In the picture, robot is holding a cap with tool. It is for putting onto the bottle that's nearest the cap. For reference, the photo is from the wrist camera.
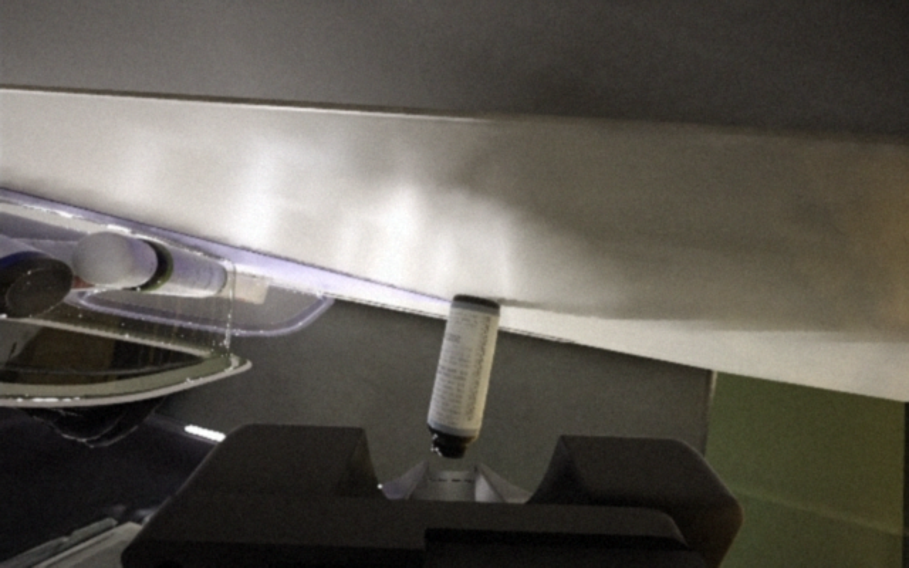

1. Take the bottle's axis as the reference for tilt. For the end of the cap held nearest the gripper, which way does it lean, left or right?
right

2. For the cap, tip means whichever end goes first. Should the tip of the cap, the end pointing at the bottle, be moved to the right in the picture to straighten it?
Yes

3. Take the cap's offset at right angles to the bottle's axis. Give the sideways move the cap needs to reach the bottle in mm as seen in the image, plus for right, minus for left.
-3.2 mm

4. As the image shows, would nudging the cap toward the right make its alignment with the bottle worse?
Yes

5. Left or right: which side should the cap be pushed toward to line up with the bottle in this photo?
left

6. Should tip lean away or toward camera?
toward

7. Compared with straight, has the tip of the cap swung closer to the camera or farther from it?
farther

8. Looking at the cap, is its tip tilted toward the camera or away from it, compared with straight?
away
